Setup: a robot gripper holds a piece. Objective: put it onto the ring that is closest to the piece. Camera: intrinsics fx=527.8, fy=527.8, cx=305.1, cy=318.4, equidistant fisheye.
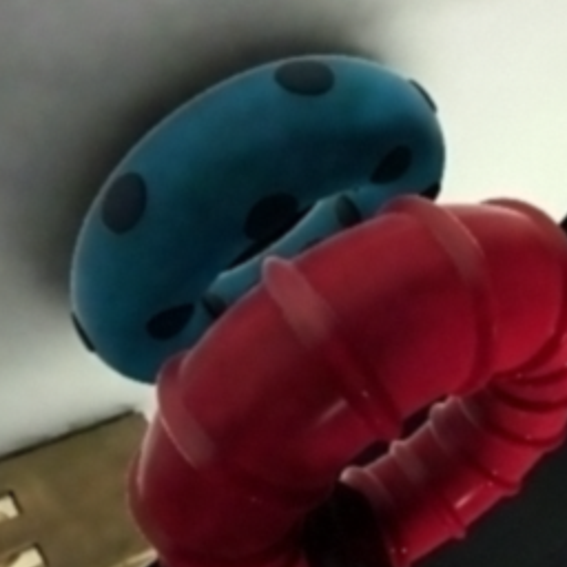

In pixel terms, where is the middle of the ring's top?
[306, 287]
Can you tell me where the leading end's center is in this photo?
[354, 387]
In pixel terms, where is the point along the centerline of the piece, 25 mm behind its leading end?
[424, 482]
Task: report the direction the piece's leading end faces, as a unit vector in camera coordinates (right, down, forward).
[-0.44, -0.61, 0.66]
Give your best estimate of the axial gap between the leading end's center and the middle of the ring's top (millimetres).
25.7 mm
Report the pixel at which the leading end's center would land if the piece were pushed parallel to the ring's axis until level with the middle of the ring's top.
[284, 289]
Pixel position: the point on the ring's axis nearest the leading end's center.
[374, 378]
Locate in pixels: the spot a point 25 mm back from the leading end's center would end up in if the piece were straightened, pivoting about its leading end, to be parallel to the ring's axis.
[428, 488]
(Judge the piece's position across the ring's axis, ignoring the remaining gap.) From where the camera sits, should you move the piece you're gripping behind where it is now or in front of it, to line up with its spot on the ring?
Behind
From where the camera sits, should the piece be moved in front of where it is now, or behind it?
behind
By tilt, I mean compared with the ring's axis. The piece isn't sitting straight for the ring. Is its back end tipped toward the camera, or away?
Toward
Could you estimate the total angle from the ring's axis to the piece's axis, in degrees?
24.8°
